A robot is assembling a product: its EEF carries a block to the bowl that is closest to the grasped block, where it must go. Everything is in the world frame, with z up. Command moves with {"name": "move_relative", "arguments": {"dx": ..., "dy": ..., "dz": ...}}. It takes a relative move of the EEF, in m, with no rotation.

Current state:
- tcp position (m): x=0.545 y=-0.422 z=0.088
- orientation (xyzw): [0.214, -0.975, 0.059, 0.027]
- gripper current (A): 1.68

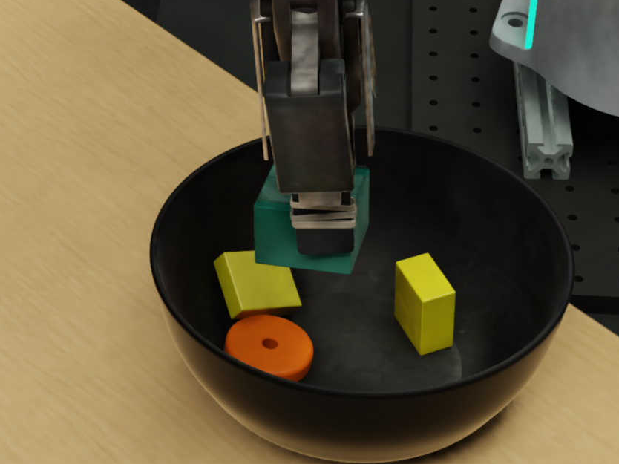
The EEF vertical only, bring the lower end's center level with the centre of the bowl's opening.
{"name": "move_relative", "arguments": {"dx": 0.000, "dy": 0.000, "dz": -0.009}}

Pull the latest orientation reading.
[0.214, -0.975, 0.059, 0.027]

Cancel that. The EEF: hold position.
{"name": "move_relative", "arguments": {"dx": 0.000, "dy": 0.000, "dz": 0.000}}
